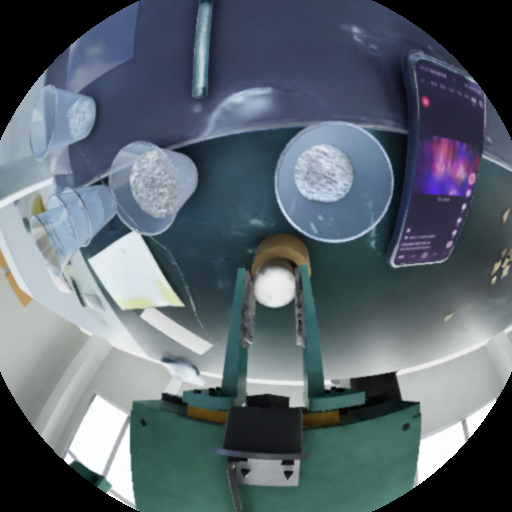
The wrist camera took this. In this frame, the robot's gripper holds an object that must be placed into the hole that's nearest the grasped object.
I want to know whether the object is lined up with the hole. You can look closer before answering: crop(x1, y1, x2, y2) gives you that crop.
crop(230, 220, 330, 320)
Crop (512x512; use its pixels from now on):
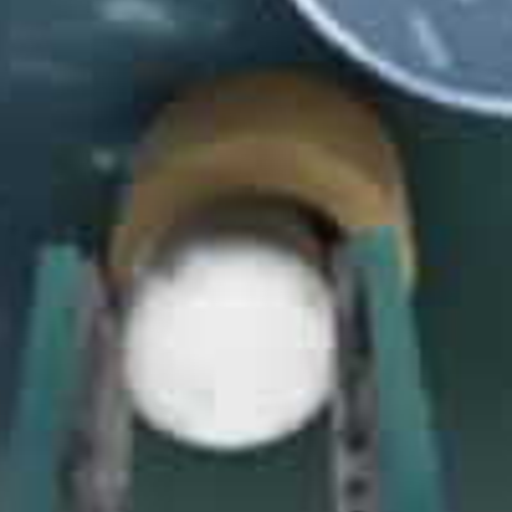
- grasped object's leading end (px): [231, 281]
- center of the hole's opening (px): [260, 275]
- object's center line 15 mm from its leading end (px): [228, 327]
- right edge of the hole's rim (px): [357, 285]
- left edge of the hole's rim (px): [162, 264]
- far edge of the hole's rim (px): [250, 349]
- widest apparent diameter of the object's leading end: 190 px
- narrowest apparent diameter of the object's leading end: 172 px
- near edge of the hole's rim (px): [270, 191]
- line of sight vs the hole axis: 35.6°
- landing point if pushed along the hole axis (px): [233, 264]
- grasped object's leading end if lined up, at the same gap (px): [258, 292]
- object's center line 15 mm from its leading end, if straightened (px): [222, 346]

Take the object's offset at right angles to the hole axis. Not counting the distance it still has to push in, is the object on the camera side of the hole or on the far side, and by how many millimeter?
On the camera side, 1.4 mm.

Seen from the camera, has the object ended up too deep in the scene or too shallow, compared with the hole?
Too shallow

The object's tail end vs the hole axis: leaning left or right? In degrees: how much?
1.9° right

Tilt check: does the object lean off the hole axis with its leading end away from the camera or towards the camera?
away

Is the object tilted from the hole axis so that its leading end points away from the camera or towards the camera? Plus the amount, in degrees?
12.3° away
